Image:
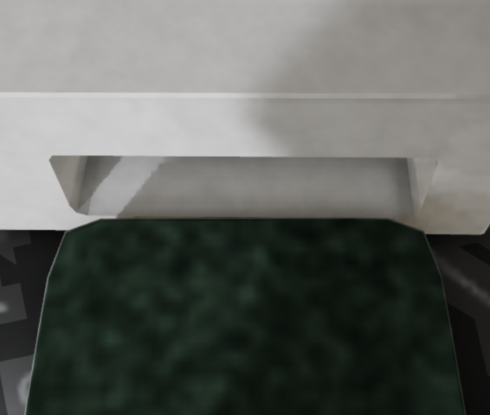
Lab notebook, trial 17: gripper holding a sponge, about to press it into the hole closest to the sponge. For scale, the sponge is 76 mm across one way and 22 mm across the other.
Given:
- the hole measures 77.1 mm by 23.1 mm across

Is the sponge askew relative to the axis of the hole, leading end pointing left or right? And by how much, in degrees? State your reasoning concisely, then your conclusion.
Leading end at (244, 235)
30 mm back along its center line: (245, 376)
If it were straight, that would be at (240, 375)
The difference has a component of 4.6 px right
At about 5.28 px/mm, that's 4.6 / 5.28 = 0.9 mm
Its rear end leans asin(0.9 / 30) = 2° that way, so its leading end points left
=> 2° left

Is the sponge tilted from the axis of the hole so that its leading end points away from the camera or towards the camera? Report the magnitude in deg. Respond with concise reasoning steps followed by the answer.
If it were straight, the sponge would be seen about 61° from end-on
It's seen about 63° from end-on
Its rear end leans 63 - 61 = 2° away from the camera, so its leading end points towards the camera
=> 2° towards

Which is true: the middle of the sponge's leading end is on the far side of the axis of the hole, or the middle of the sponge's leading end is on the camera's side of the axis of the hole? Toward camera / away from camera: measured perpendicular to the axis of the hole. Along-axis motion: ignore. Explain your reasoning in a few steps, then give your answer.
Leading end at (244, 235), hole at (242, 189)
Gap along the axis ≈ 7.0 mm
Pushed straight in, it lands at (245, 208)
Its miss has a component of 18.8 px away from the camera
Scale that way ≈ 2.48 px/mm
Offset = 18.8 / 2.48 = 7.6 mm
=> Far side

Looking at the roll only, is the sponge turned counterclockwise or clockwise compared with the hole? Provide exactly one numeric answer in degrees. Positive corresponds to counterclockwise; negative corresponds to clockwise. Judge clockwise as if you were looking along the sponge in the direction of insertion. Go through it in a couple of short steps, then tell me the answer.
Across its leading end, its midline runs from (95, 236) to (393, 235)
Matched to the hole, that would run from (96, 237) to (393, 233)
So it's rolled about 2° clockwise
=> -2
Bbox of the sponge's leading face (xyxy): [93, 212, 394, 255]
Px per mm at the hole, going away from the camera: 2.6
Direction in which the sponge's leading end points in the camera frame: [0.00, -0.87, 0.49]
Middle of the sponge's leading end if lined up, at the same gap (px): (241, 217)
